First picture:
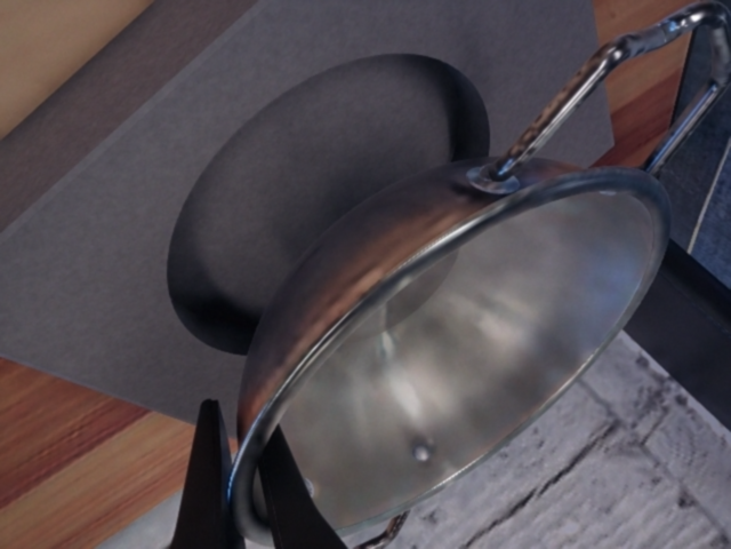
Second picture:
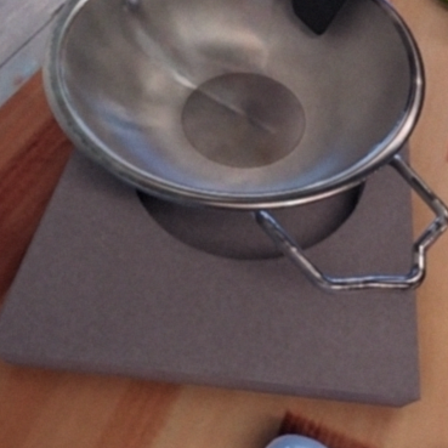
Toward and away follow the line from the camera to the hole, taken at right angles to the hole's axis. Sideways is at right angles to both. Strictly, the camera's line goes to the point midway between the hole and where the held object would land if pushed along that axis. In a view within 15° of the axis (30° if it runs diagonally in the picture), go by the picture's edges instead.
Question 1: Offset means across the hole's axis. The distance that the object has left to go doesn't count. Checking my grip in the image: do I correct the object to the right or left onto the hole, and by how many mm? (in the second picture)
Right, 3.8 mm
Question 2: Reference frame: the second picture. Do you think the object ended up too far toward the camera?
No
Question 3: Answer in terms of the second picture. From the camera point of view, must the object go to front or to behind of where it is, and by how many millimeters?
To front, 0.9 mm
